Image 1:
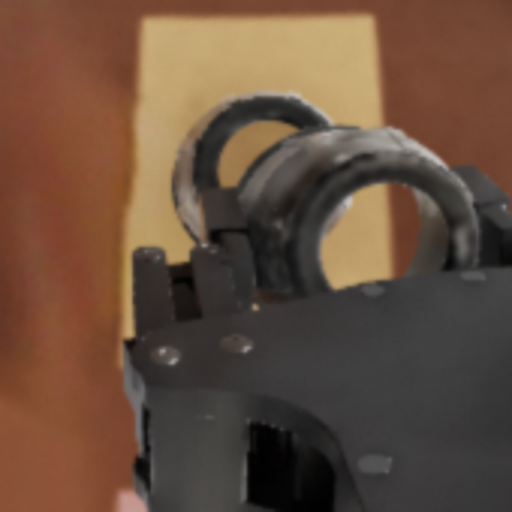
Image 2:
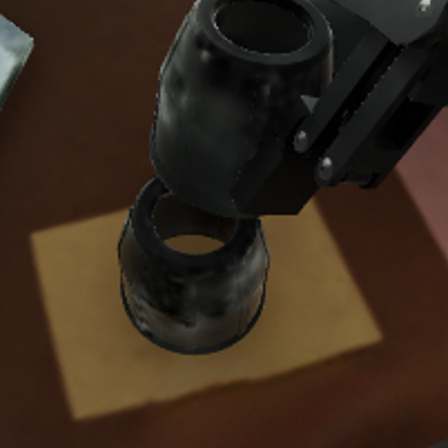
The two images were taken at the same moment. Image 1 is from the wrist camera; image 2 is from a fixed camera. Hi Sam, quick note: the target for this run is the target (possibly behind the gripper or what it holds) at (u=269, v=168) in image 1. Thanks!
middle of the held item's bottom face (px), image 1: [331, 229]
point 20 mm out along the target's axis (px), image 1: [275, 159]
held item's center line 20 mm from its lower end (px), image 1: [353, 236]
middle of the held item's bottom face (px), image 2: [232, 152]
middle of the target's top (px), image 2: [194, 214]
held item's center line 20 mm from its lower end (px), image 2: [244, 100]
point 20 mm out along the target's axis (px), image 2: [196, 172]
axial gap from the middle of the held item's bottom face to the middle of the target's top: 6.3 mm
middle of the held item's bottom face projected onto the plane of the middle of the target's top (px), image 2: [231, 165]
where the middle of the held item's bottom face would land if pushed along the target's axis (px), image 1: [328, 229]
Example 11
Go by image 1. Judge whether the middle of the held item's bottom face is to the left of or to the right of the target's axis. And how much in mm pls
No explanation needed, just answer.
12.7 mm right
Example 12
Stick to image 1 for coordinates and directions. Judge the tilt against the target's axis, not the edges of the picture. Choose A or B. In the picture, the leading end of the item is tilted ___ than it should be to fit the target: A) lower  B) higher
B
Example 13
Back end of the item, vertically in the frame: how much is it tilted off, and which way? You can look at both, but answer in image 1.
7°, down
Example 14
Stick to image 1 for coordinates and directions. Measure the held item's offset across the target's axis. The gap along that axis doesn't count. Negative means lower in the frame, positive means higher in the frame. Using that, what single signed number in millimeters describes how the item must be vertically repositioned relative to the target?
+15.0 mm
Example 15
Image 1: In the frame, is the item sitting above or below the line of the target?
Below
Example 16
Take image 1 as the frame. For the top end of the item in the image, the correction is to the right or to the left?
left
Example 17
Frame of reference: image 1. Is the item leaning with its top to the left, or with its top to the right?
Top to the right
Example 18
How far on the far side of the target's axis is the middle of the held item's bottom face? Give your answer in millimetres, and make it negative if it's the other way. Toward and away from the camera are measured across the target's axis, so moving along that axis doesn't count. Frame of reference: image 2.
+17.4
